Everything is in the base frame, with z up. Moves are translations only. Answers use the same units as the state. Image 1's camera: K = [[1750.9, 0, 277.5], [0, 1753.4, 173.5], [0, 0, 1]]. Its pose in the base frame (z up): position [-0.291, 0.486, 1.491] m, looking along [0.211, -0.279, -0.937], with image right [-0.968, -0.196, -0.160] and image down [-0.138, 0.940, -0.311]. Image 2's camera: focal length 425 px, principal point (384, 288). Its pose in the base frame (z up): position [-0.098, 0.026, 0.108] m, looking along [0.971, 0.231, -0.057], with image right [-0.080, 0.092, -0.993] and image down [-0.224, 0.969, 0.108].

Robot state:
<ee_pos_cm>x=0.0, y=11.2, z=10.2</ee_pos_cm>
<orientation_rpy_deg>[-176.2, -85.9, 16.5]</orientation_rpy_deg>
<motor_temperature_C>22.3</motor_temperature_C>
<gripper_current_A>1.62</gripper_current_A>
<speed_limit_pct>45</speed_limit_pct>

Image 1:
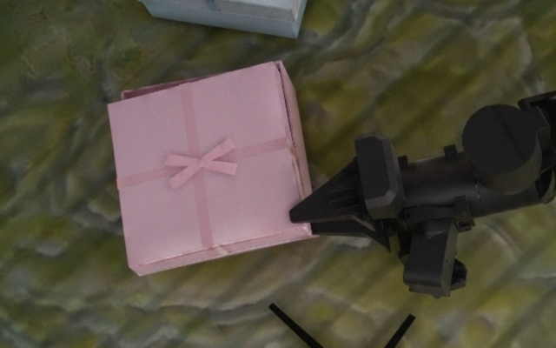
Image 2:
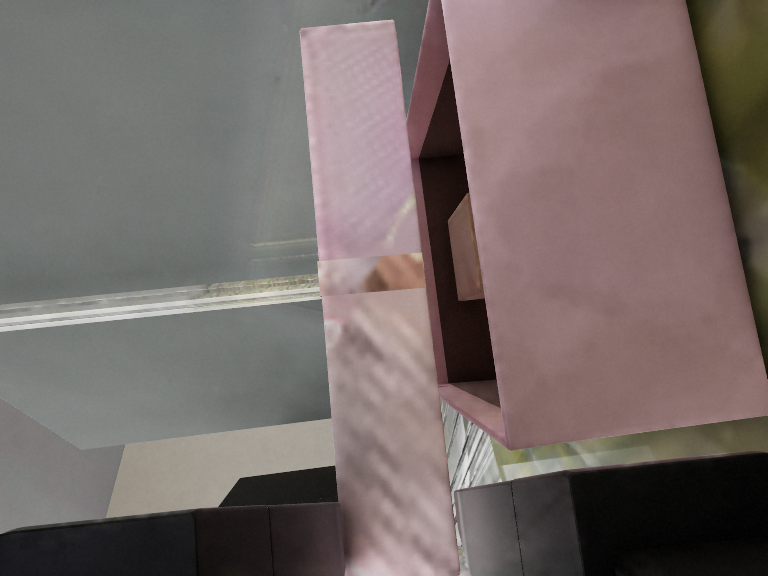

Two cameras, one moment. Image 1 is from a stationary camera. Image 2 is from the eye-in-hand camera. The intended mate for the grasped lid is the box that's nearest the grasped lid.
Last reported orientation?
[-176.2, -85.9, 16.5]

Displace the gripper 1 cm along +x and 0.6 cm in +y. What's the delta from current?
x=1.0, y=0.6, z=0.0
